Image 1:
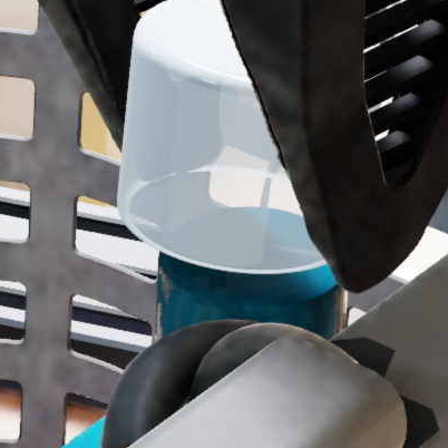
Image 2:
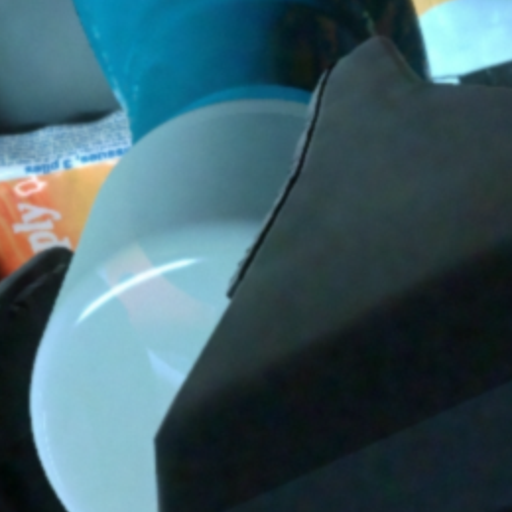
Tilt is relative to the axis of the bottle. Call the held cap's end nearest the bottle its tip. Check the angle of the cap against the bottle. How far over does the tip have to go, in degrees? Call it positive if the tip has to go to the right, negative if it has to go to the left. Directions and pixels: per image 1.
+5°
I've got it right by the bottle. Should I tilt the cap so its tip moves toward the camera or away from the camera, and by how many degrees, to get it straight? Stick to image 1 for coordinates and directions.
Tip away from the camera, 5°
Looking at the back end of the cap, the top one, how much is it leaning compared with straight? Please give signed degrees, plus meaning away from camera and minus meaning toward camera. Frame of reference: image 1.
+5°
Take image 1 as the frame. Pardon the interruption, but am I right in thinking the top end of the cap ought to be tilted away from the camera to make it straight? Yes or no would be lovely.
No
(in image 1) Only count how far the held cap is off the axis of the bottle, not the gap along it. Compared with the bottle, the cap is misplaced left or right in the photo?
Left
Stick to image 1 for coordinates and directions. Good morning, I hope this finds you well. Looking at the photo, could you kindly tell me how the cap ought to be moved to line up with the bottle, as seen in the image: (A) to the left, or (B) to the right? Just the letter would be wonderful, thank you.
B
